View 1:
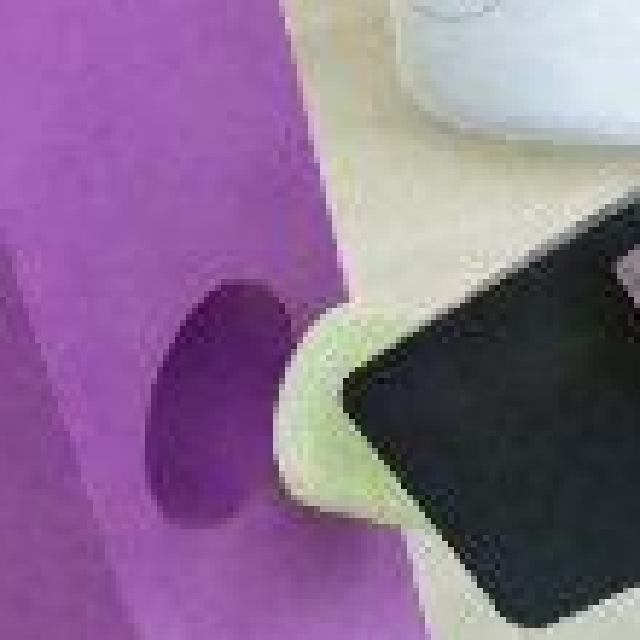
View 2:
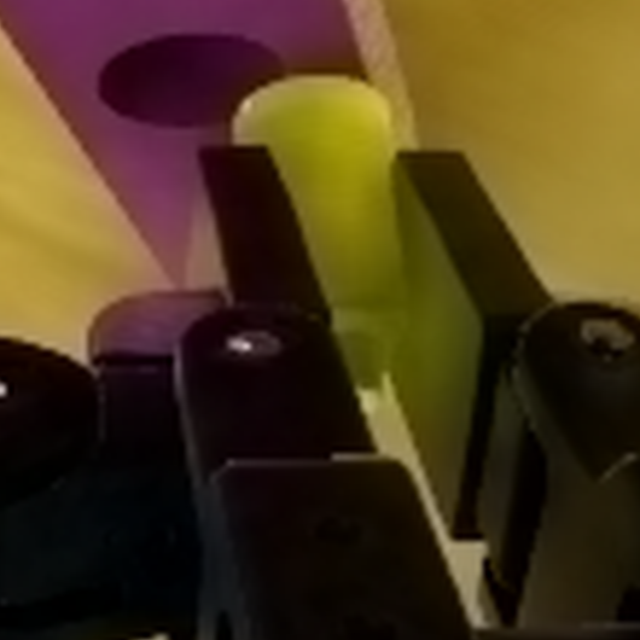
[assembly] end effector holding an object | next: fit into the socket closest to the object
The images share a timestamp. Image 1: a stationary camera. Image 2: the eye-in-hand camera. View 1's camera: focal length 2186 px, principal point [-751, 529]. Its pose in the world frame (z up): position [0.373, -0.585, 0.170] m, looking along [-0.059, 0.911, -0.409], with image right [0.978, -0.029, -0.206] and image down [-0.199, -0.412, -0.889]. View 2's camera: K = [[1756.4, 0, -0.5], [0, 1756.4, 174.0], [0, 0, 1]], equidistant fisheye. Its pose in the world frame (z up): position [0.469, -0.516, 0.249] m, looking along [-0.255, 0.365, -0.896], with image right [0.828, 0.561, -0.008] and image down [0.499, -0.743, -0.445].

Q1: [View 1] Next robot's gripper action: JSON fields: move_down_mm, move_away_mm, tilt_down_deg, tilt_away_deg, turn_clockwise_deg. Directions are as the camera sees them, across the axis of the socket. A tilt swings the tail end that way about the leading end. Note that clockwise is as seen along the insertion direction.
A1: {"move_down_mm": 1.6, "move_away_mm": -13.5, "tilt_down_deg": 2, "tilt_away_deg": 2, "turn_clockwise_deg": 0}
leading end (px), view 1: [333, 406]
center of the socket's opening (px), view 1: [222, 406]
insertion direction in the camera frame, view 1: [-0.58, -0.23, 0.79]
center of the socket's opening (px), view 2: [192, 82]
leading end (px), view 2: [310, 115]
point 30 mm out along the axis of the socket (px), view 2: [208, 365]
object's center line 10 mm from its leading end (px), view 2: [318, 201]
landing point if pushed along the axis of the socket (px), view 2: [309, 105]
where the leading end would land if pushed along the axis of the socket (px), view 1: [318, 403]
